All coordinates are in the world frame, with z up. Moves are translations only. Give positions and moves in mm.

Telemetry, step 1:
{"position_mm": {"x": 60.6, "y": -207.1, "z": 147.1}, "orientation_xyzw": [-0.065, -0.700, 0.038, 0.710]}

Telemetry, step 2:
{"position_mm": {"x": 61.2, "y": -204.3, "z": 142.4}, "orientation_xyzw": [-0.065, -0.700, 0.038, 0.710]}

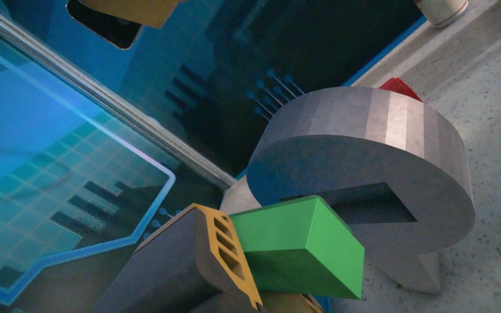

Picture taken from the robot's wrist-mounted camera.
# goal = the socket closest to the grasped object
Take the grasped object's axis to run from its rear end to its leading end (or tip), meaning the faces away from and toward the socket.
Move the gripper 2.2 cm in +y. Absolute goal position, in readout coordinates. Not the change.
{"x": 61.2, "y": -182.3, "z": 142.4}
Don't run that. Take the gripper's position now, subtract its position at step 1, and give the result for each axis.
{"x": 0.6, "y": 2.8, "z": -4.7}
